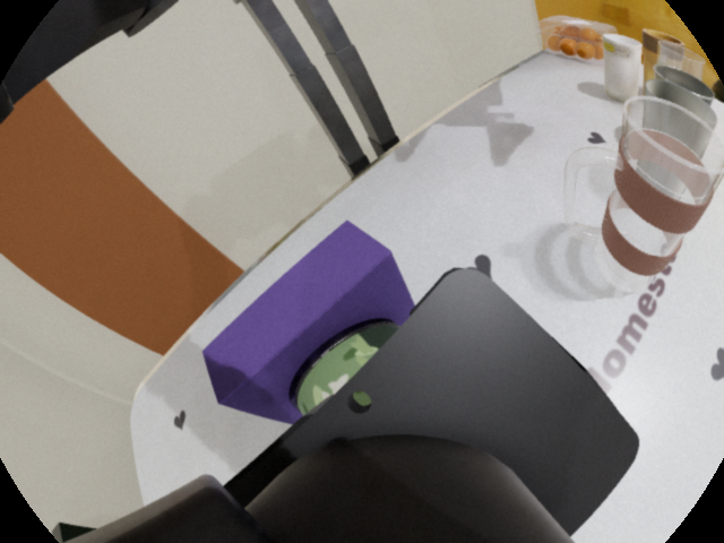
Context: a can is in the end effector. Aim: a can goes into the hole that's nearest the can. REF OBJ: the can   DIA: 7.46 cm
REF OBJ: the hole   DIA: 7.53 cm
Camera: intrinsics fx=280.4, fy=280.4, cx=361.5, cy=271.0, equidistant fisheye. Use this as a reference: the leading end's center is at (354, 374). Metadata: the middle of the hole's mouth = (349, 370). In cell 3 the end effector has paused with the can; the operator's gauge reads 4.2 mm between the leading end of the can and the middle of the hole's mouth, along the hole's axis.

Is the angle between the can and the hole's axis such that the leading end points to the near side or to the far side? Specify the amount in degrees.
far side, 3°

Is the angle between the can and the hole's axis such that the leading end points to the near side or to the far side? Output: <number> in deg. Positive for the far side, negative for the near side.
3

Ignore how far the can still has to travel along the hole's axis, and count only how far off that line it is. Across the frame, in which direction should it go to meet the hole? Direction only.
left
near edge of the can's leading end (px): (329, 342)
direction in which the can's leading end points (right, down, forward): [-0.56, -0.46, 0.69]
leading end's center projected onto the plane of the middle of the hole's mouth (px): (350, 369)
